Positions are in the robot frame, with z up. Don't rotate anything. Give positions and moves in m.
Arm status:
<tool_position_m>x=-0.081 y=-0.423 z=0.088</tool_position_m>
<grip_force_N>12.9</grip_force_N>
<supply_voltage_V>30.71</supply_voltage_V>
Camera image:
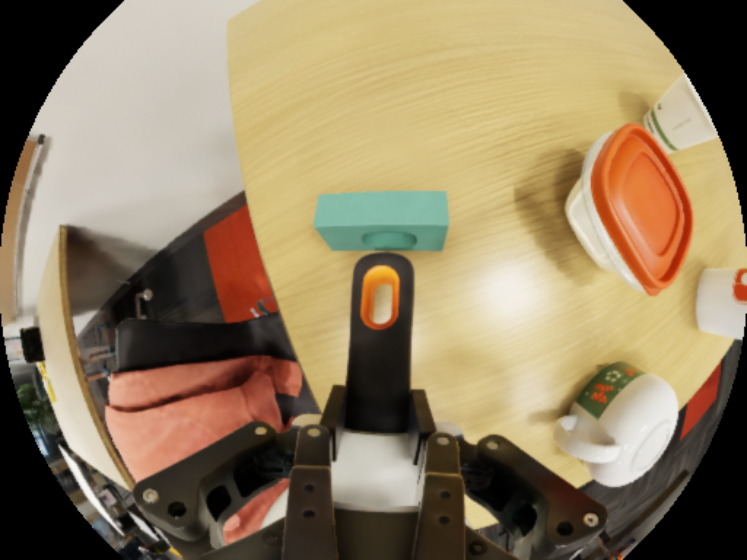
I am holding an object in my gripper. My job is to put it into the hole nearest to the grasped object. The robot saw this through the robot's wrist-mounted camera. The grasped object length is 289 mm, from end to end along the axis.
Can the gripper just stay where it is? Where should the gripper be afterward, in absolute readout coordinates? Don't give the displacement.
x=-0.081 y=-0.423 z=0.088
